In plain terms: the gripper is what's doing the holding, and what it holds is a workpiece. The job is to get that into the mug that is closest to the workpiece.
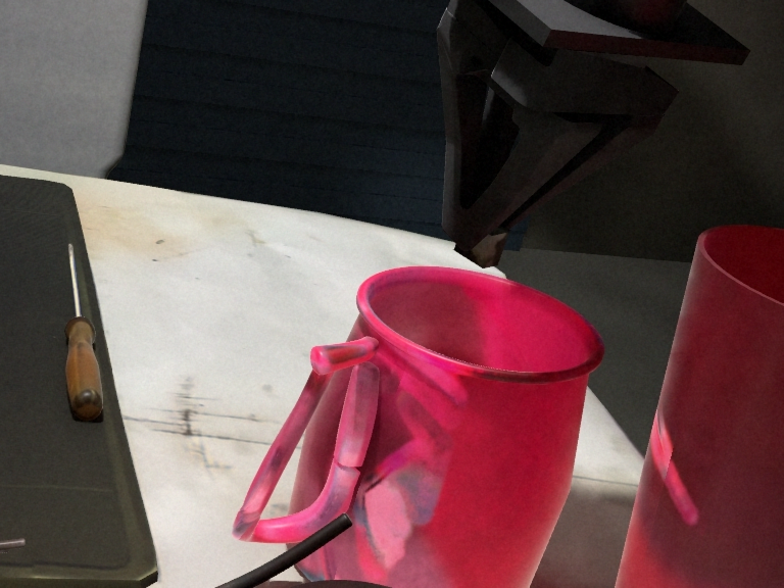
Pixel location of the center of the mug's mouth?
(481, 318)
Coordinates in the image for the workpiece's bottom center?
(476, 257)
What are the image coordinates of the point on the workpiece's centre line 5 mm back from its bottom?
(480, 244)
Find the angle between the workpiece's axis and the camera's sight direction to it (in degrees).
69 degrees
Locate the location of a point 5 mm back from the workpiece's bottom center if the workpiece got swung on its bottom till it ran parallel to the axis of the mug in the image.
(480, 244)
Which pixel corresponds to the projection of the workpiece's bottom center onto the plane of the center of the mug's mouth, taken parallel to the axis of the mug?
(462, 313)
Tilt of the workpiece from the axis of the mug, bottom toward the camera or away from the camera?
away
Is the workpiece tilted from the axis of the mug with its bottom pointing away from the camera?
yes
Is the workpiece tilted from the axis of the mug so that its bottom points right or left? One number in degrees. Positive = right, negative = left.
-3
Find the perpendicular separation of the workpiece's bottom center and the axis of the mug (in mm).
7.2 mm
